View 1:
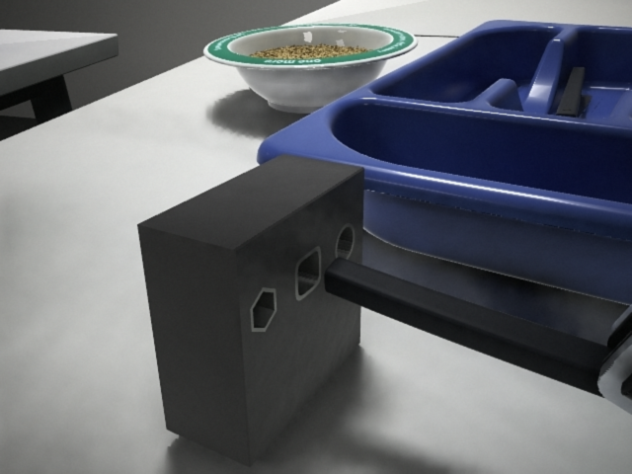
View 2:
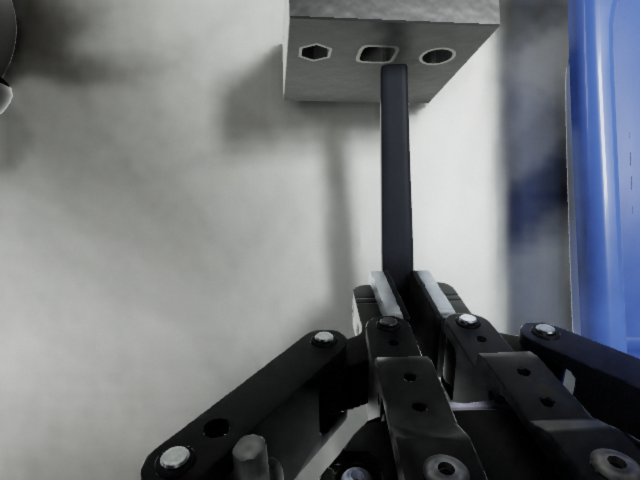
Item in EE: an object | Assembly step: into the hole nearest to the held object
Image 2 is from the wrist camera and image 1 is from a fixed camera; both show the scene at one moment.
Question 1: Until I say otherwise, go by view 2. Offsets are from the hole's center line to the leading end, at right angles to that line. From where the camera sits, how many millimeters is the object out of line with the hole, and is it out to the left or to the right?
5.7 mm, to the right

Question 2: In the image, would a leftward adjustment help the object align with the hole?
Yes

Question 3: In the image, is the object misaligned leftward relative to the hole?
No

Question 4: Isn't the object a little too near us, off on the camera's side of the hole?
No

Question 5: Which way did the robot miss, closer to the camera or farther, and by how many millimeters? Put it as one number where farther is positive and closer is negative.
+3.9 mm

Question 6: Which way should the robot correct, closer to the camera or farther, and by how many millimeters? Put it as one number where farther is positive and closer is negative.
-3.9 mm

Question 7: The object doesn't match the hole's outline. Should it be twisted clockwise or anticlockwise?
clockwise

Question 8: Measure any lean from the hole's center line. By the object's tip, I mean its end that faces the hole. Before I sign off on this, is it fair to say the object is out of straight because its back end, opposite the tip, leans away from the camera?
Yes

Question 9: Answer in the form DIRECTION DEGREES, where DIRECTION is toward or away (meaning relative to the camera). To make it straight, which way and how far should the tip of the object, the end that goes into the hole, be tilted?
away 5

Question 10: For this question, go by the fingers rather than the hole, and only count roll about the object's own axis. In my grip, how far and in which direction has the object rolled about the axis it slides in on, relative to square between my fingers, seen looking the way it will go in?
4° counterclockwise
